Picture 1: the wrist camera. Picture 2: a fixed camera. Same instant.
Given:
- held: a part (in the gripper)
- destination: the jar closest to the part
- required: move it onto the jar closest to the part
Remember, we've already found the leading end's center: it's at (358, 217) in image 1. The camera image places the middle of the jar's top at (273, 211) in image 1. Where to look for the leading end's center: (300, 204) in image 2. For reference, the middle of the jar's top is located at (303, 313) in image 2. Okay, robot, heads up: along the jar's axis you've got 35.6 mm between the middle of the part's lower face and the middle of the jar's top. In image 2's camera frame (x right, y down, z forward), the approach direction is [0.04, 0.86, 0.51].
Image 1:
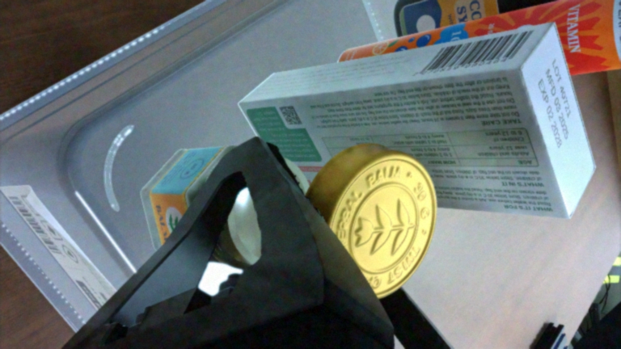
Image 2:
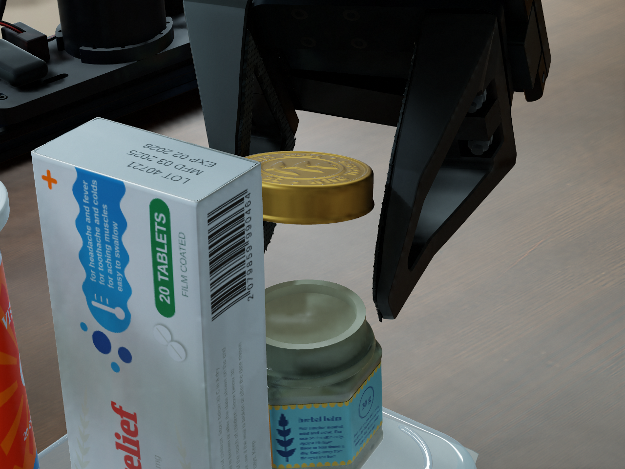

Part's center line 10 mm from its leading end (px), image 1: (385, 228)
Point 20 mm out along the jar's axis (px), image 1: (318, 214)
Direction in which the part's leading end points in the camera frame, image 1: [-0.58, -0.20, 0.79]
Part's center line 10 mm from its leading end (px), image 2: (301, 168)
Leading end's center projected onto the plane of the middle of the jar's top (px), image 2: (306, 312)
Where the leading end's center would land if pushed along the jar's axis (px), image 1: (271, 211)

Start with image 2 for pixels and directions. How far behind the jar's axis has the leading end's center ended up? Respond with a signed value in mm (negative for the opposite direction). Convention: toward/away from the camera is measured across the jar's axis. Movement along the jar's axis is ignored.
0.2

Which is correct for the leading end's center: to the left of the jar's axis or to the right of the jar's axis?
Right

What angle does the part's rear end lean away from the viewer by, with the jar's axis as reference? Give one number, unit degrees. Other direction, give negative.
14

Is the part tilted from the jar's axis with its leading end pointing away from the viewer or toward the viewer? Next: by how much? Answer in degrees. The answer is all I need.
Toward, 14 degrees
